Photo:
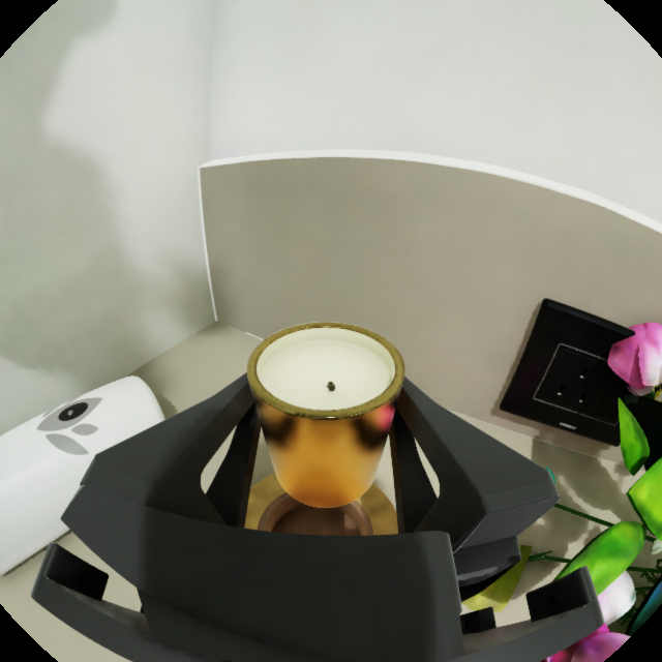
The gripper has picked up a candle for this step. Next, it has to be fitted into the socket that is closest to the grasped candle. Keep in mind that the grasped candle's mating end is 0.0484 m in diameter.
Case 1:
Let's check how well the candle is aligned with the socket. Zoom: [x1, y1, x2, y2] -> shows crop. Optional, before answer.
[180, 282, 560, 662]
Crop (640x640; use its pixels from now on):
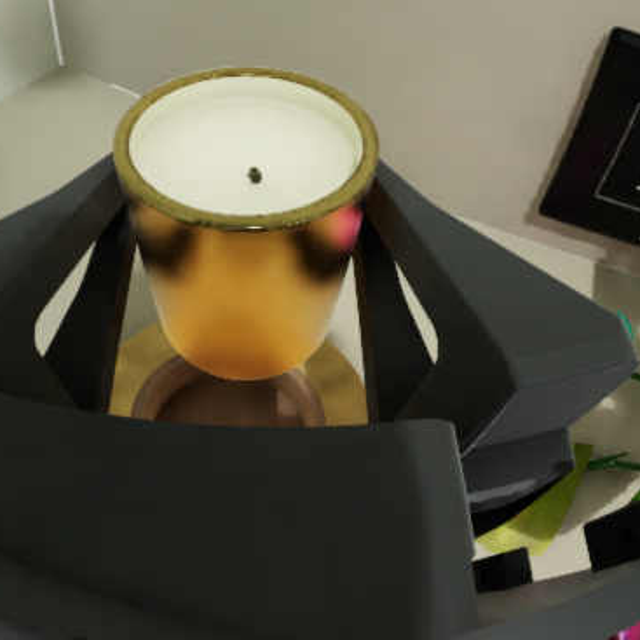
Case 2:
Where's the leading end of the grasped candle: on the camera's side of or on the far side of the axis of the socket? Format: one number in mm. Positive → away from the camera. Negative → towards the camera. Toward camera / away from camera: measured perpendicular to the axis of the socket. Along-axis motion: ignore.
25
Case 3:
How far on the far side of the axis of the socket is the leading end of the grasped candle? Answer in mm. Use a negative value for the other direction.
25
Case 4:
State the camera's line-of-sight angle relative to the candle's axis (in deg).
33
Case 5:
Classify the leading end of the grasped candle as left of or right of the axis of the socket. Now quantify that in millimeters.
5 mm right
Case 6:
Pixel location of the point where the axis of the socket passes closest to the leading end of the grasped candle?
[225, 389]
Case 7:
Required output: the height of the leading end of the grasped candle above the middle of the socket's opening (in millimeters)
27
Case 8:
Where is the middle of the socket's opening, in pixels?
[227, 423]
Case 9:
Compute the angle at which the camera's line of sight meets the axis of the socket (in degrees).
19
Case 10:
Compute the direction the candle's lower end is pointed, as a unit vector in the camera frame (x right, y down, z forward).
[-0.01, 0.86, 0.51]
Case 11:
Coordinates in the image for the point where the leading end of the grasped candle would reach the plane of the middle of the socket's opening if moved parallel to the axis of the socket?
[244, 353]
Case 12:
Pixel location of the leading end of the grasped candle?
[245, 309]
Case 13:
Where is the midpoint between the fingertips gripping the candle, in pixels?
[246, 166]
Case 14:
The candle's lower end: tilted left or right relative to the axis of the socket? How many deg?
1 deg right
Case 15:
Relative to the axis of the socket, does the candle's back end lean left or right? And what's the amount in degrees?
1 deg left
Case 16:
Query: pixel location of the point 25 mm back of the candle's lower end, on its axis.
[245, 253]
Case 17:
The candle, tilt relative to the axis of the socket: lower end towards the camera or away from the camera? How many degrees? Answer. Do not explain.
1 deg towards
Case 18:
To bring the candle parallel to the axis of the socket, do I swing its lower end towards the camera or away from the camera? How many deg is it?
1 deg away
